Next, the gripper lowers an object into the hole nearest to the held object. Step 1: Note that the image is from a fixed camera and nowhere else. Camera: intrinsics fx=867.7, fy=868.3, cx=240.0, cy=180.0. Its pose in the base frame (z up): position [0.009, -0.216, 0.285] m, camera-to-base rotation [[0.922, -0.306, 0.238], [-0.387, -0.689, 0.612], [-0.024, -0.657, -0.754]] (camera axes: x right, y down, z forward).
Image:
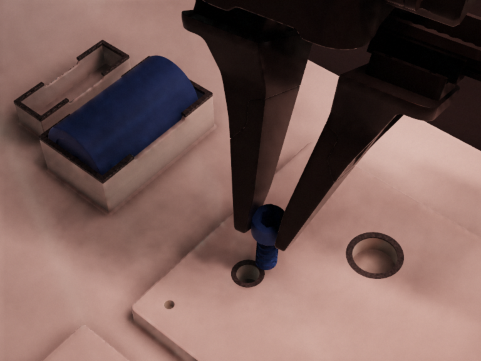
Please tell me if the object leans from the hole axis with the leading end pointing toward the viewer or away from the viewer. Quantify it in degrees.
away, 3 deg
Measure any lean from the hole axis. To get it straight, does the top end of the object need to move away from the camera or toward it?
Away
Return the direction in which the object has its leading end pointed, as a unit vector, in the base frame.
[-0.02, 0.06, -1.00]
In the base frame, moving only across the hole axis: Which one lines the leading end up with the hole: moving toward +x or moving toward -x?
-x
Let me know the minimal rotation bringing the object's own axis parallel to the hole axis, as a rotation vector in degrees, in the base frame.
[-4, -1, 0]
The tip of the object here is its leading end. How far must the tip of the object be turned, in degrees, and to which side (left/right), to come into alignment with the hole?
3 degrees, right
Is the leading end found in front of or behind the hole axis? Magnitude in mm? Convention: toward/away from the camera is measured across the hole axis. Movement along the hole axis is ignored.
behind, 2.6 mm
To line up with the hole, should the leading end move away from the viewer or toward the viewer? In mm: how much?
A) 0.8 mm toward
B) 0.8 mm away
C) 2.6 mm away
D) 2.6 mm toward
D
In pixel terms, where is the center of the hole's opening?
(247, 273)
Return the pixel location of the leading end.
(266, 261)
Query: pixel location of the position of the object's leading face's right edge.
(277, 261)
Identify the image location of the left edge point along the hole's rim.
(236, 273)
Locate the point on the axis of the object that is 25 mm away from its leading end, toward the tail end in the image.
(269, 222)
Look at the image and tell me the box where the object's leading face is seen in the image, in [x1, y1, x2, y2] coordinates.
[255, 252, 277, 270]
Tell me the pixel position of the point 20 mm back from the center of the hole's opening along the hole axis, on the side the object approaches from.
(246, 241)
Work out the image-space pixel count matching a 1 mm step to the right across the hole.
2.7
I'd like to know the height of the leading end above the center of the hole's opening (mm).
4.0 mm
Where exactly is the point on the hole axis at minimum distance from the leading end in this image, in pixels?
(247, 267)
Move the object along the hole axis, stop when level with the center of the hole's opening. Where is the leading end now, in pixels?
(266, 267)
